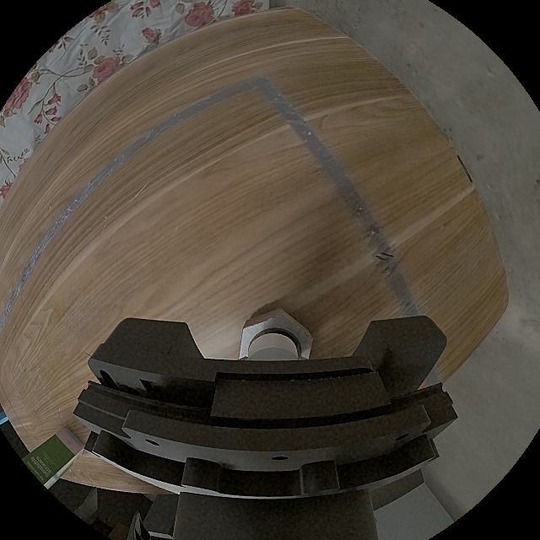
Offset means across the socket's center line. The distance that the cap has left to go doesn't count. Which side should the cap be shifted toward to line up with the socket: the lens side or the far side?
the far side

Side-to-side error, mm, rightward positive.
-1.8 mm

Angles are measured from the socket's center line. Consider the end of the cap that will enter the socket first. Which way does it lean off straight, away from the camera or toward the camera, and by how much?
Toward the camera, 13°
